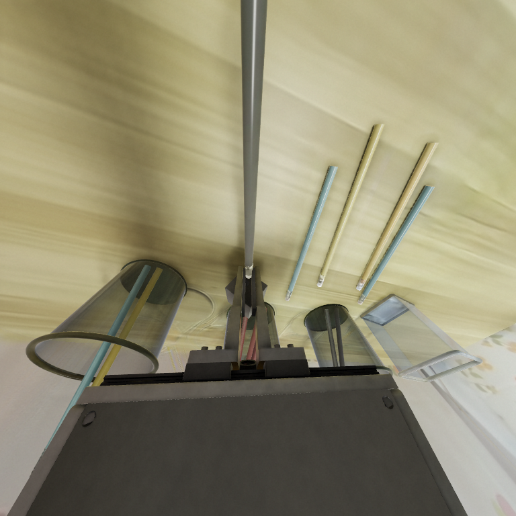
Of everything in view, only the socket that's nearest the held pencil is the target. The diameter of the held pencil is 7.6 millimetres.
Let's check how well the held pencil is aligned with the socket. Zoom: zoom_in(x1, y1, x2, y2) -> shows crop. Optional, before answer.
zoom_in(190, 220, 290, 320)
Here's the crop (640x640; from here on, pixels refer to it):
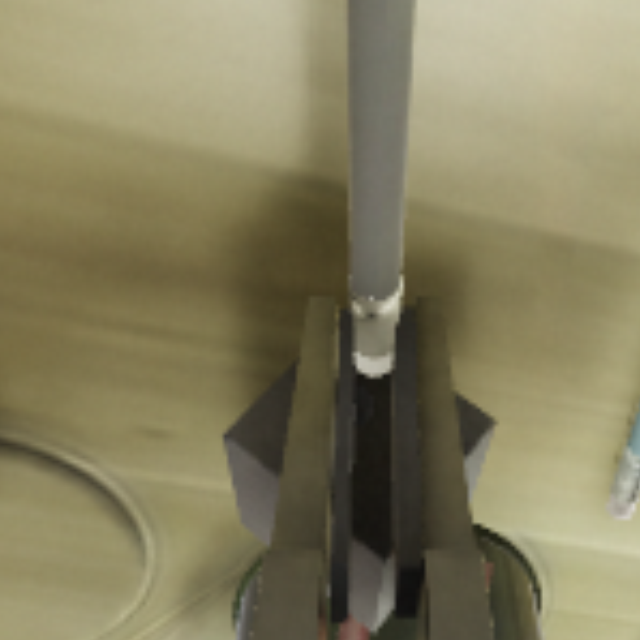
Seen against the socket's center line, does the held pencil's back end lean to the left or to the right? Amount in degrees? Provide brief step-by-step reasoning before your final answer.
Leading end at (374, 360)
50 mm back along its center line: (378, 150)
If it were straight, that would be at (391, 154)
The difference has a component of 13.2 px to the left
At about 8.44 px/mm, that's 13.2 / 8.44 = 1.6 mm
Its back end leans asin(1.6 / 50) = 2° that way, so its leading end points to the right
=> left, 2 degrees
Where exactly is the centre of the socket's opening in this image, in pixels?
(350, 404)
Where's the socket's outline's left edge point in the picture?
(326, 403)
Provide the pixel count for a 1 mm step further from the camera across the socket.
5.2
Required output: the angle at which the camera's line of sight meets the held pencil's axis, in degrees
30 degrees
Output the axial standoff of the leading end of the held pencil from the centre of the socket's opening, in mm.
18.0 mm
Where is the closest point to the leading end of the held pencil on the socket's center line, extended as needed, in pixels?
(352, 354)
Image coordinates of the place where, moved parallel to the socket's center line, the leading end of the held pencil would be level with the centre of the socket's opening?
(370, 410)
